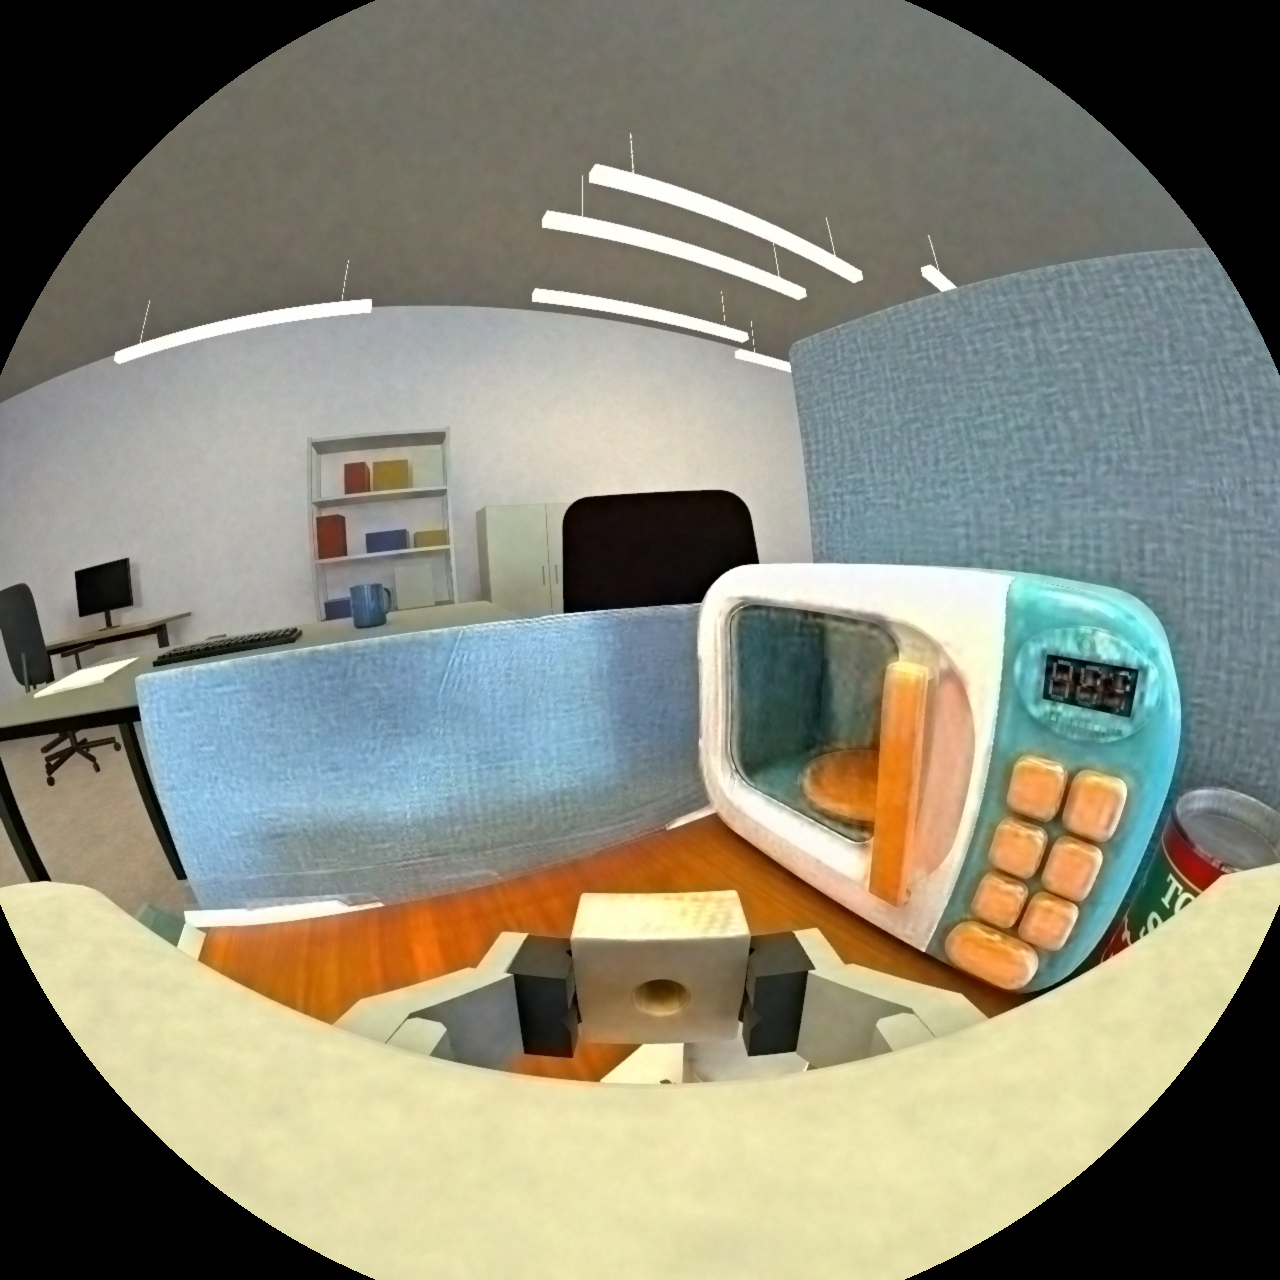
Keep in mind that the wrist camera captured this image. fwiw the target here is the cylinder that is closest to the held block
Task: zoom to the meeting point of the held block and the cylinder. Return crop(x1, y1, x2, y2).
crop(340, 730, 890, 1280)
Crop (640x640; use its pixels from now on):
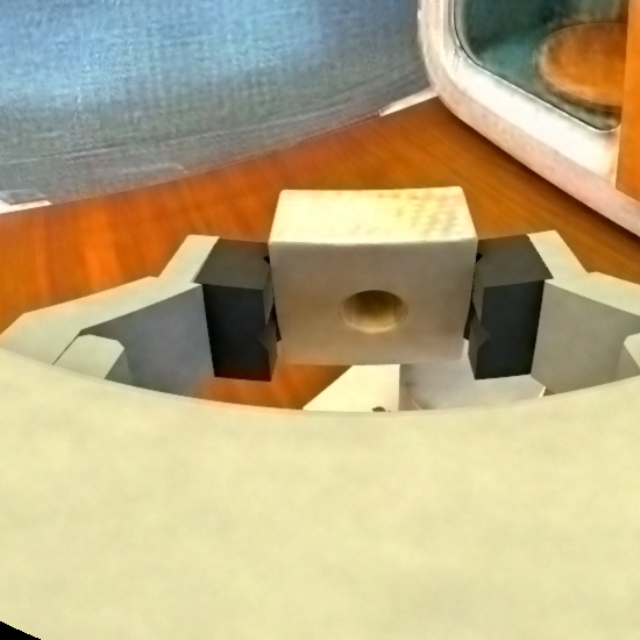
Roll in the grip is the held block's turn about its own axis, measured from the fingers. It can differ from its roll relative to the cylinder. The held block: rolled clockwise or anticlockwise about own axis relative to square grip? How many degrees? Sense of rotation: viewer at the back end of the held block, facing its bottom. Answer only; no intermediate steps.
1° anticlockwise
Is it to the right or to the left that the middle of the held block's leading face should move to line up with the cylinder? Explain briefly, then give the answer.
Bottom at (372, 336), cylinder at (475, 364)
Gap along the axis ≈ 13.8 mm
Pushed straight on, it lands at (373, 372)
Its miss has a component of 101.6 px to the left
Scale that way ≈ 5.29 px/mm
Offset = 101.6 / 5.29 = 19.2 mm
Answer: right
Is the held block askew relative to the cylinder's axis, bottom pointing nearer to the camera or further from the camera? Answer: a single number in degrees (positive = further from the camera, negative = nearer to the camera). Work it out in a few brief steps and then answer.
If it were straight, the held block would be seen about 33° from end-on
It's seen about 41° from end-on
Its back end leans 41 - 33 = 8° further from the camera, so its bottom points nearer to the camera
Answer: -8
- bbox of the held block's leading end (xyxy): [282, 305, 462, 364]
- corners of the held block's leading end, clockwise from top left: (291, 308), (451, 305), (462, 361), (282, 364)
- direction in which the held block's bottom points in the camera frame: [0.02, 1.00, 0.06]
